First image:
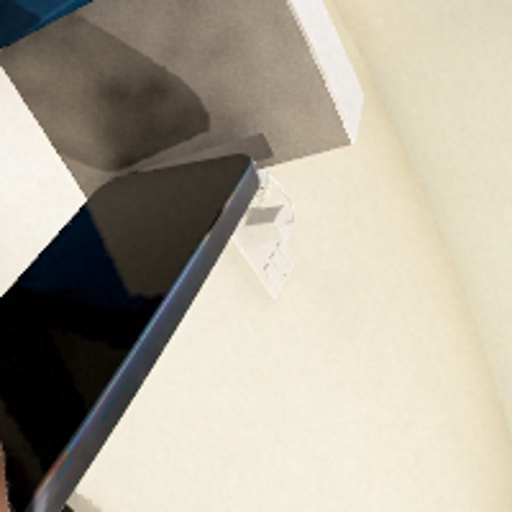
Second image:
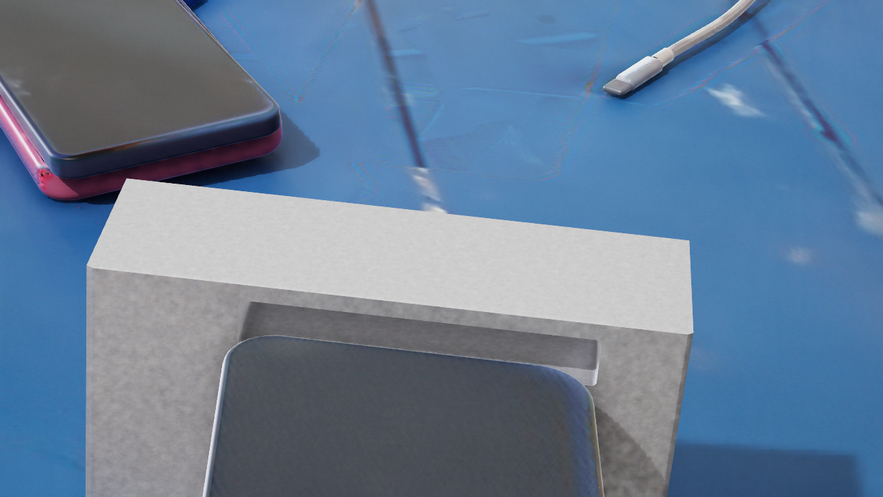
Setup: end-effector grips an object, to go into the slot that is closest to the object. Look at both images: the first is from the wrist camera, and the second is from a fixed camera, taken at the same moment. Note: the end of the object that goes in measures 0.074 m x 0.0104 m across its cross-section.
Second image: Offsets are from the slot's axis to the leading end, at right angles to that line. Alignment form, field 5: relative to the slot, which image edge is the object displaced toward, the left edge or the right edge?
Left edge

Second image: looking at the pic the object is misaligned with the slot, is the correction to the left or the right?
to the right

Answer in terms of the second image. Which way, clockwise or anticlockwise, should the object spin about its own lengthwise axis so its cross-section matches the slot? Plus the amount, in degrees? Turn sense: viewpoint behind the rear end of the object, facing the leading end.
3 deg anticlockwise

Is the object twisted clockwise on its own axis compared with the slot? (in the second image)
Yes

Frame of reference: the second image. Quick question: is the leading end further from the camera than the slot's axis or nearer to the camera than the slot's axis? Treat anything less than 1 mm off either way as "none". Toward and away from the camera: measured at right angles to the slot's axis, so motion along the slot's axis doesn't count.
Further

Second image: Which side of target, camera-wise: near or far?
Far.

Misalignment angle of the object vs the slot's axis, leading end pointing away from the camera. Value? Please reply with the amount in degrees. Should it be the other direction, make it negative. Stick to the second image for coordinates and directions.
-1

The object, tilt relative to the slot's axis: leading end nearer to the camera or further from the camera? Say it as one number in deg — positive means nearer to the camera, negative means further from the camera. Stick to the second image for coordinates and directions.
1
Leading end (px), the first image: x=182, y=174
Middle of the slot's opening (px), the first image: x=187, y=168
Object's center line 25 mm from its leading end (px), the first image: x=155, y=211
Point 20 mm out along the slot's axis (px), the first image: x=170, y=196
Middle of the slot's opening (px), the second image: x=418, y=343
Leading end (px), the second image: x=407, y=368
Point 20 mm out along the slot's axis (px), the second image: x=409, y=395
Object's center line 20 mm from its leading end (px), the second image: x=406, y=425
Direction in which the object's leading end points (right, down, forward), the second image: [0.00, -0.51, 0.86]
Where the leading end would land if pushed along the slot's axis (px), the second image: x=410, y=348
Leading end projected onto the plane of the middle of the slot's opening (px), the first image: x=188, y=164
